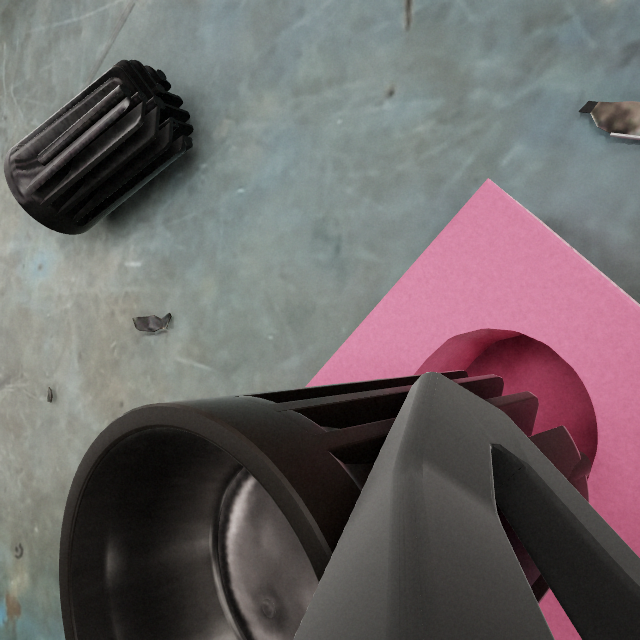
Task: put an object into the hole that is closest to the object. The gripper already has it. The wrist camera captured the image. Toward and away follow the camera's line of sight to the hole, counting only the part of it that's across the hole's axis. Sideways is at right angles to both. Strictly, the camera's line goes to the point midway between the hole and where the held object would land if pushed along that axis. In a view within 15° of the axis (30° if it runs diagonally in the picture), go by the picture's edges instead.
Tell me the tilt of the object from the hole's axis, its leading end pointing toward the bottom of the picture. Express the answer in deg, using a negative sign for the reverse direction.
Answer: -2
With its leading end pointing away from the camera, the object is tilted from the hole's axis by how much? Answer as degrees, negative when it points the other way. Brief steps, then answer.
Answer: If it were straight, the object would be seen about 21° from end-on
It's seen about 28° from end-on
Its rear end leans 28 - 21 = 7° further from the camera, so its leading end points nearer to the camera
So: -7
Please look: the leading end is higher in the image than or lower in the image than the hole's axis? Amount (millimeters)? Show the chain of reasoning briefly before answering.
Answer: Leading end at (479, 477), hole at (490, 427)
Gap along the axis ≈ 22.5 mm
Pushed straight in, it lands at (511, 462)
Its miss has a component of 40.5 px toward the bottom of the picture
Scale that way ≈ 4.44 px/mm
Offset = 40.5 / 4.44 = 9.1 mm
So: lower, 9.1 mm
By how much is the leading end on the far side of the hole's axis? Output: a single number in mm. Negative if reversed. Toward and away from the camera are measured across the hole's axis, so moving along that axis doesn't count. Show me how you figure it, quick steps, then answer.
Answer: Leading end at (479, 477), hole at (490, 427)
Gap along the axis ≈ 22.5 mm
Pushed straight in, it lands at (511, 462)
Its miss has a component of 5.7 px nearer to the camera
Scale that way ≈ 4.12 px/mm
Offset = 5.7 / 4.12 = 1.4 mm
So: -1.4
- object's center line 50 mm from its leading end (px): (325, 559)
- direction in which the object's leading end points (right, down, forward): [0.63, -0.02, 0.78]
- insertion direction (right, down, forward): [0.55, 0.06, 0.83]
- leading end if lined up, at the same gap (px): (455, 436)
